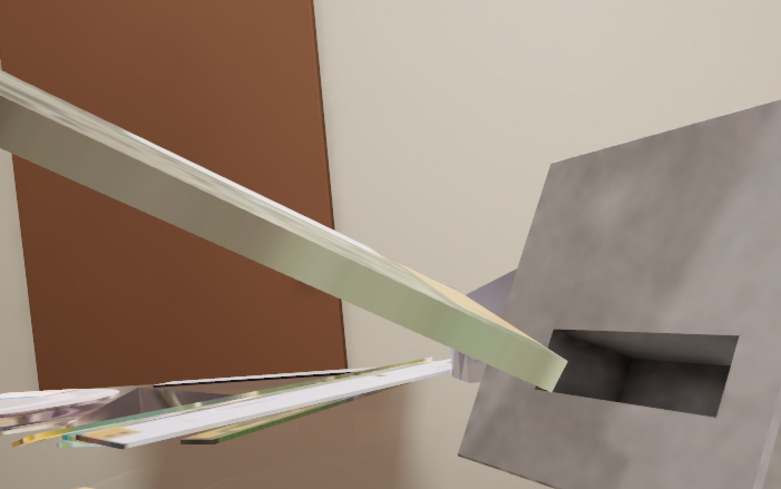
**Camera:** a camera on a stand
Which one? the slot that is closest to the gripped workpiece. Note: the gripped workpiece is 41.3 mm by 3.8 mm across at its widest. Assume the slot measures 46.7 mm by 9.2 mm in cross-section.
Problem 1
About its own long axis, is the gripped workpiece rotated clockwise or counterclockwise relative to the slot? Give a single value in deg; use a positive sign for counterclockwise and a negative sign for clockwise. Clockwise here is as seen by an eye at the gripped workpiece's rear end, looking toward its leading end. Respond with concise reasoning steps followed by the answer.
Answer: Across its leading end, its midline runs from x=490, y=347 to x=504, y=319
Matched to the slot, that would run from x=491, y=347 to x=502, y=319
So it's rolled about 12° clockwise
Answer: -12
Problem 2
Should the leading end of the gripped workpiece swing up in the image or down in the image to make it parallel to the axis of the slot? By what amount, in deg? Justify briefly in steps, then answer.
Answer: Leading end at x=497, y=333
50 mm back along its center line: x=60, y=131
If it were straight, that would be at x=41, y=173
The difference has a component of 46.2 px up in the image
At about 10.21 px/mm, that's 46.2 / 10.21 = 4.5 mm
Its rear end leans asin(4.5 / 50) = 5° that way, so its leading end points down in the image
Answer: 5 degrees up
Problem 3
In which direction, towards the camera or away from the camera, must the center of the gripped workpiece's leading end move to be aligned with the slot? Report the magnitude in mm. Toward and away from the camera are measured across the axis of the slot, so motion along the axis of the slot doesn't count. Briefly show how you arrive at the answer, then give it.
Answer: Leading end at x=497, y=333, slot at x=622, y=366
Gap along the axis ≈ 14.1 mm
Pushed straight in, it lands at x=593, y=367
Its miss has a component of 27.1 px away from the camera
Scale that way ≈ 3.59 px/mm
Offset = 27.1 / 3.59 = 7.5 mm
Answer: 7.5 mm towards
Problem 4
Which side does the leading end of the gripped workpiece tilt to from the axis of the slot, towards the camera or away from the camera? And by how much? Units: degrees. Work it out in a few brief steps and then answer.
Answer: If it were straight, the gripped workpiece would be seen about 69° from end-on
It's seen about 67° from end-on
Its rear end leans 69 - 67 = 2° towards the camera, so its leading end points away from the camera
Answer: 2 degrees away
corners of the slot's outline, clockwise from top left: x=553, y=329, x=739, y=335, x=716, y=417, x=534, y=389
